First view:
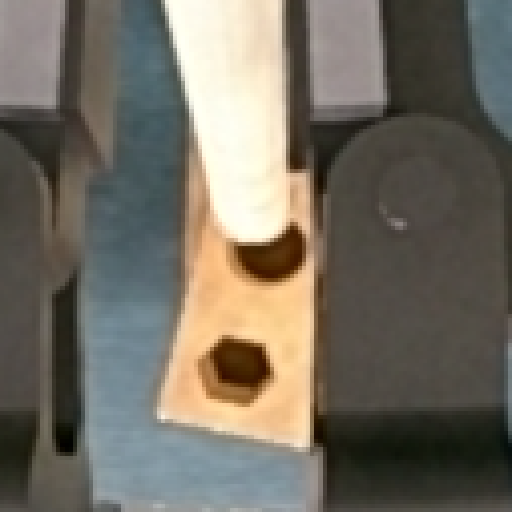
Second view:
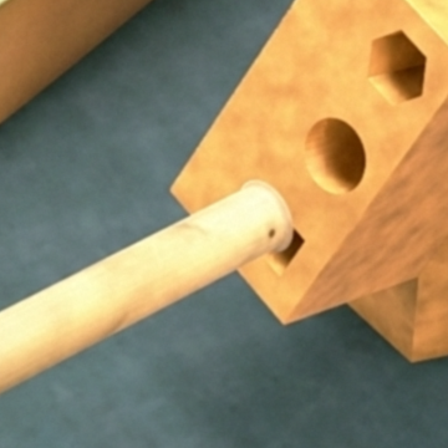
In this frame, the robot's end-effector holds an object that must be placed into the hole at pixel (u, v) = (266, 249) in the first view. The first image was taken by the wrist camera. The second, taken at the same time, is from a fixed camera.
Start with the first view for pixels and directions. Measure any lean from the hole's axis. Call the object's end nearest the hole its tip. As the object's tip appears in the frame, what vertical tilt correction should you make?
Tip tilted up
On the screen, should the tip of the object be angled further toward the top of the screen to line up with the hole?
Yes
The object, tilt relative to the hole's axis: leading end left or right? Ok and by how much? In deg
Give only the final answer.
Left, 1 degree
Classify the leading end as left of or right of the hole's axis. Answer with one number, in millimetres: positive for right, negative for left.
-1.7
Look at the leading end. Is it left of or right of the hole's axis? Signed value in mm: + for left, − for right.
1.7
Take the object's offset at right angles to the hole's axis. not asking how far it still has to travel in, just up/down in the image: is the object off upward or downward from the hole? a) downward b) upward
b
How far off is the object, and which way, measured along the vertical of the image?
10.4 mm toward the top
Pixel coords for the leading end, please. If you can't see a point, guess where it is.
(252, 202)
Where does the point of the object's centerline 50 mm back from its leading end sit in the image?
(244, 136)
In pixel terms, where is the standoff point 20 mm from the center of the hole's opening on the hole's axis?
(262, 251)
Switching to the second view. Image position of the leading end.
(265, 215)
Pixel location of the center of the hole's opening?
(335, 155)
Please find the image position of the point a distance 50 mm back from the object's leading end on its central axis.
(98, 301)
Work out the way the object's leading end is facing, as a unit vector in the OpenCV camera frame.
[0.70, -0.33, 0.64]
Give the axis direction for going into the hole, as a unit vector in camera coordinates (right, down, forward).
[0.62, -0.16, 0.77]
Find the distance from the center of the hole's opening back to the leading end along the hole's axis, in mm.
21.6 mm
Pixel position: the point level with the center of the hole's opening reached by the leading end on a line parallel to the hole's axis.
(325, 197)
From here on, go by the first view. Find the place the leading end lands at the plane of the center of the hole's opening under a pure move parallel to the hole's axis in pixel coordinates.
(257, 203)
